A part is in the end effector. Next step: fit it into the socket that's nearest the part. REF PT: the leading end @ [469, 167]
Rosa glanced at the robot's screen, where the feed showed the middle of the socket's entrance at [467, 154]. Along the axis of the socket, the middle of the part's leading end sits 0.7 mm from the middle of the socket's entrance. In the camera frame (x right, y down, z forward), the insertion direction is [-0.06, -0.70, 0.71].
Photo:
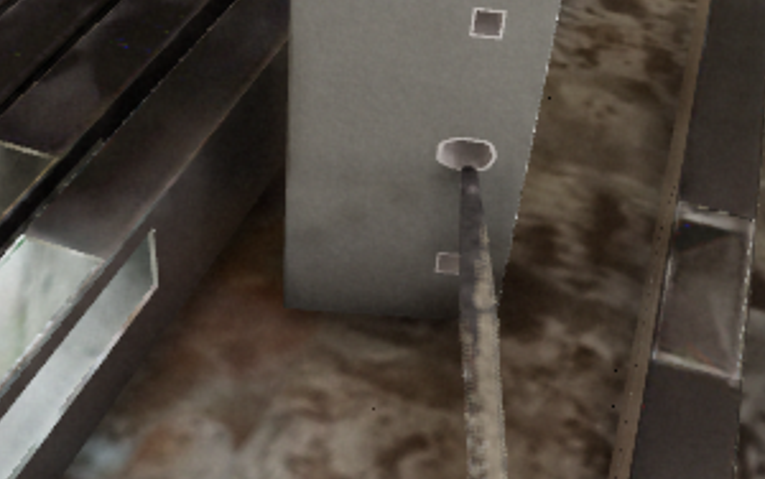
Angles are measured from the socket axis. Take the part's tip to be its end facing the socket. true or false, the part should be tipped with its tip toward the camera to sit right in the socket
true
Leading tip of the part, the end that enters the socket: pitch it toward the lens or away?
Toward the lens
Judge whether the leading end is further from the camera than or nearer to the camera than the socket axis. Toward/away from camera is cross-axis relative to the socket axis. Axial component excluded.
further
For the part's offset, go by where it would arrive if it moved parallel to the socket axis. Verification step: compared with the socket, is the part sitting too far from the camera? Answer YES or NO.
YES
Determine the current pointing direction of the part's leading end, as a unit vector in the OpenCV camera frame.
[-0.07, -0.67, 0.74]
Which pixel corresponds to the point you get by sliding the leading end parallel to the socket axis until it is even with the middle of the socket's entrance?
[469, 165]
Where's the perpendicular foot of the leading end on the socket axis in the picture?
[467, 156]
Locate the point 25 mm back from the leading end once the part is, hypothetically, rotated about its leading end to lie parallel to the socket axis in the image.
[472, 249]
